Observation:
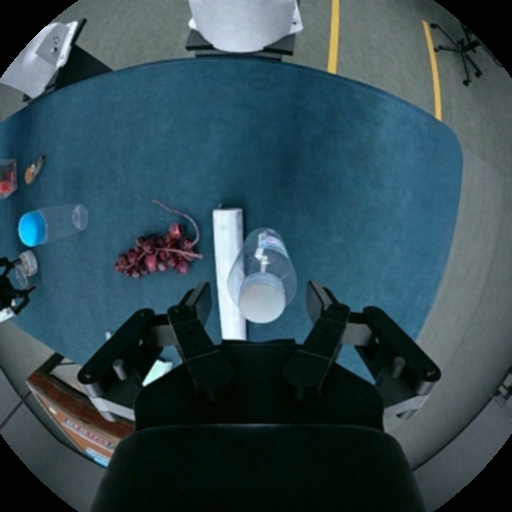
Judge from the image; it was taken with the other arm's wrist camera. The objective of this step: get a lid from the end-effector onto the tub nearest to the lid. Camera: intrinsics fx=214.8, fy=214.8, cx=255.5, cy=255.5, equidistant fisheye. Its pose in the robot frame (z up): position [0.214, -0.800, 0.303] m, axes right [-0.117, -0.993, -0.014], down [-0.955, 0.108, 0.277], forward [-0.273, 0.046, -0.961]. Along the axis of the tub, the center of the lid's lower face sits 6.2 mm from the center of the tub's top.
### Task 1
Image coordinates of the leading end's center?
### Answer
(24, 275)
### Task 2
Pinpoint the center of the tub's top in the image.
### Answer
(23, 265)
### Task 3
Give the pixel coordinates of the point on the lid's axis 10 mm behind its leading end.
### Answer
(21, 277)
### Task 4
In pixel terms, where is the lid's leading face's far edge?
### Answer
(20, 276)
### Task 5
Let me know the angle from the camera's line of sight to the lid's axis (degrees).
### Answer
67.9
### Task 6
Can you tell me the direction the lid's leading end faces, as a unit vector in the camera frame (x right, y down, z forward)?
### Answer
[0.03, -0.38, 0.92]
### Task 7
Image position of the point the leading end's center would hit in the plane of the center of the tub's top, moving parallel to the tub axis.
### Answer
(26, 274)
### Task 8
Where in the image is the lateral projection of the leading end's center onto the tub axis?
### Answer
(21, 266)
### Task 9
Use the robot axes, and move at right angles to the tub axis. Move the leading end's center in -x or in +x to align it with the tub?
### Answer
+x
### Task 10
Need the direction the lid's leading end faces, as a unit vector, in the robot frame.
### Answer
[0.11, -0.03, -0.99]
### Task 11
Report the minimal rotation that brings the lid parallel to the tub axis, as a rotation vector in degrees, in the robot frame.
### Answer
[2, 6, 0]
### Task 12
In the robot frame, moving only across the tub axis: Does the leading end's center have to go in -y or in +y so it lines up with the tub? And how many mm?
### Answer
Unclear from this view: probably between 9 mm -y and 19 mm +y. I'd look again from closer, or from another side.
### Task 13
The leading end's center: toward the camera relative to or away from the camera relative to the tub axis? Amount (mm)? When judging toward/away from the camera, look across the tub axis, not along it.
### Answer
Can't tell exactly from this view: somewhere between 23 mm toward and 5 mm away. A closer look or another angle would help.
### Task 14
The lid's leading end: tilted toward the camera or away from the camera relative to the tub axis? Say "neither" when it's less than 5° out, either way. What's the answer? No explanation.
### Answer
neither
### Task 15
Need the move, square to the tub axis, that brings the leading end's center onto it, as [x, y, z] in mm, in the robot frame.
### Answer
[22.4, 3.4, 0.0]
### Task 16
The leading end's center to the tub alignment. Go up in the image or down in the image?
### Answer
Up
